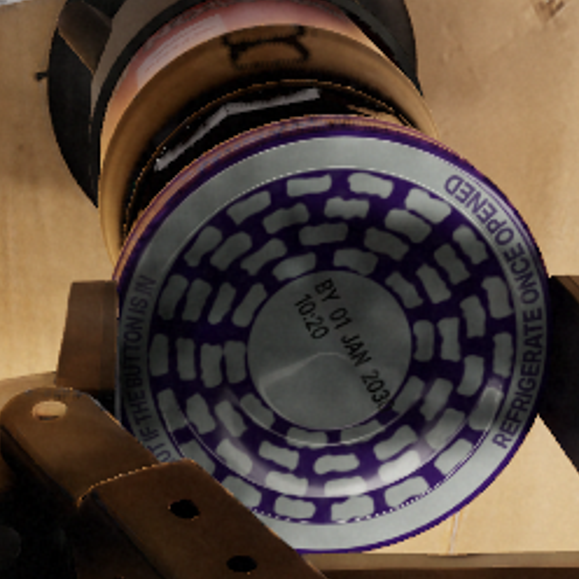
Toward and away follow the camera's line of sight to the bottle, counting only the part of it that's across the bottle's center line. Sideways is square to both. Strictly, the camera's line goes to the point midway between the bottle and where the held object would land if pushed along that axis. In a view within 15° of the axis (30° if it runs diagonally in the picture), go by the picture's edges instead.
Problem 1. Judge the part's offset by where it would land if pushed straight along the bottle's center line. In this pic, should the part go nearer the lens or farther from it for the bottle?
Farther

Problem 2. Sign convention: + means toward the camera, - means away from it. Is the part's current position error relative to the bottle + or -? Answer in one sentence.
The error is +.

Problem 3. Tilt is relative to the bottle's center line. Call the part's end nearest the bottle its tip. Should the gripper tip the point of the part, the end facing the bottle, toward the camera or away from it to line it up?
Toward the camera

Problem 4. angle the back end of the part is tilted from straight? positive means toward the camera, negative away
+9.5°

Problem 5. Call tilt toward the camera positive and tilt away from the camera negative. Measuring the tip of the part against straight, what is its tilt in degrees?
-9.5°

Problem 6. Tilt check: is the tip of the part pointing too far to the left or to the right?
left

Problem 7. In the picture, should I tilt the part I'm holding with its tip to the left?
No
